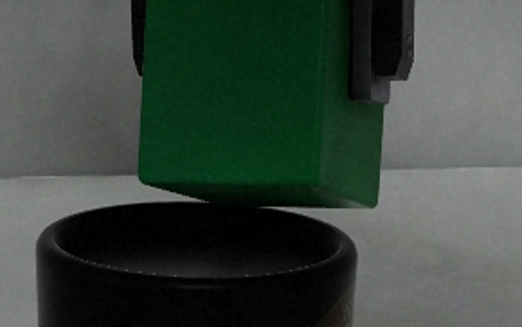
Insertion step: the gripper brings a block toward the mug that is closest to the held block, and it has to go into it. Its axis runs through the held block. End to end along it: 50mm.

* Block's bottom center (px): (263, 197)
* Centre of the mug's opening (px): (199, 235)
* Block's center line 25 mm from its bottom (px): (268, 103)
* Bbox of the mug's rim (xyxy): [53, 203, 341, 275]
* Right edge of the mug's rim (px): (341, 239)
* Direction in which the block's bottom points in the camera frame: [-0.06, 1.00, 0.04]
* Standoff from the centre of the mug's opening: 12.3 mm
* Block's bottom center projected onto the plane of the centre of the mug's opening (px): (261, 241)
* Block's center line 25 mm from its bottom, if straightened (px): (266, 102)
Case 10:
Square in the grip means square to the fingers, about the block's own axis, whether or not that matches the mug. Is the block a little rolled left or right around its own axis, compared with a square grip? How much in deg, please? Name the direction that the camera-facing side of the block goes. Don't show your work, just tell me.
4.6 deg left
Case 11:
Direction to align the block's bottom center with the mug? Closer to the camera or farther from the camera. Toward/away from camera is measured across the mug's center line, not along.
Farther
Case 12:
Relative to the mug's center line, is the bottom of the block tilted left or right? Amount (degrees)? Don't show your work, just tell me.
1.9 deg left
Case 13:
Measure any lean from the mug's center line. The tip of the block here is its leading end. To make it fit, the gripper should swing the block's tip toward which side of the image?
Right
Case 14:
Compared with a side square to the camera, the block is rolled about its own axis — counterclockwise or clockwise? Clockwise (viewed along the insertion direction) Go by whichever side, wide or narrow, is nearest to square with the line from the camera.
Clockwise
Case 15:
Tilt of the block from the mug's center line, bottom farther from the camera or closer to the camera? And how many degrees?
18.6 deg closer
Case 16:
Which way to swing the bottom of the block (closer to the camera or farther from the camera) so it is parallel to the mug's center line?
Farther
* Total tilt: 18.7 deg
